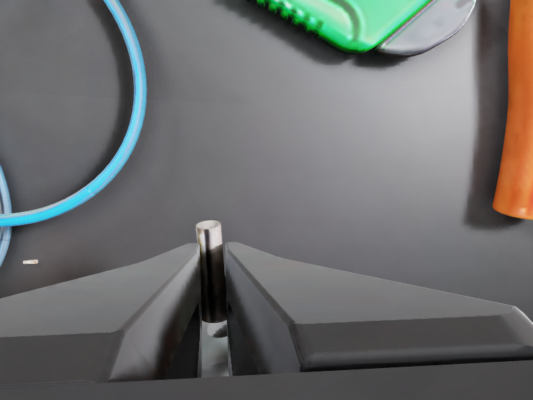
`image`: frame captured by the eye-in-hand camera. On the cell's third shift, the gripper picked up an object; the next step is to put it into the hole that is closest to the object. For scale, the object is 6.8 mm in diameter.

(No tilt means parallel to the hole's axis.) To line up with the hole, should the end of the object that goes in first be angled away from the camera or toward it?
away

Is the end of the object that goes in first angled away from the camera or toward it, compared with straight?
toward

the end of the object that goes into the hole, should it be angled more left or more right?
right

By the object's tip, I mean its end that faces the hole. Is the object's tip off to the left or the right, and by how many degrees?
The left, 16°

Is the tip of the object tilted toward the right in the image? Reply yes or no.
no

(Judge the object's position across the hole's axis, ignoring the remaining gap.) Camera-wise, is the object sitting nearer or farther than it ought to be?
nearer
